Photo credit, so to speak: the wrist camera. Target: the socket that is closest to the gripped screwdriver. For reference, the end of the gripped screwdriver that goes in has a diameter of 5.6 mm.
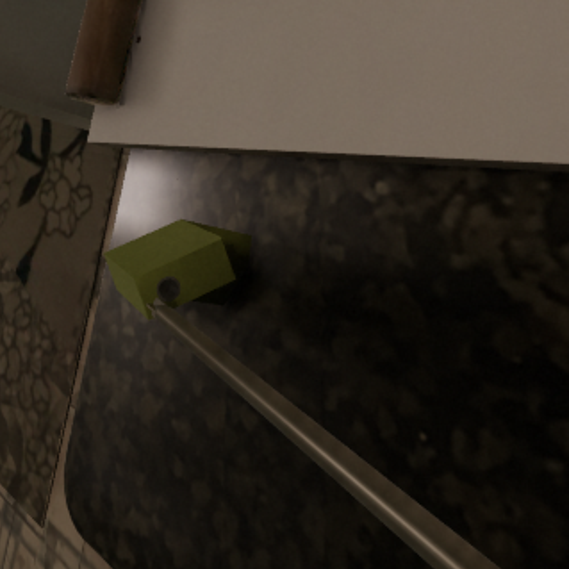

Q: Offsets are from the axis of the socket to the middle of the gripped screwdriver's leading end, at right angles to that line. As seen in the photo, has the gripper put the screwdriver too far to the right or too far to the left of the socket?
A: It has put it too far to the left.
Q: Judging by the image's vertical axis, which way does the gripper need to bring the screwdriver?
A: Up
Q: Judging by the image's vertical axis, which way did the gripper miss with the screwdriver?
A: Down
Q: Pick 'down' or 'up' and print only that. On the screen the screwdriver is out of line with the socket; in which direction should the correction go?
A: up
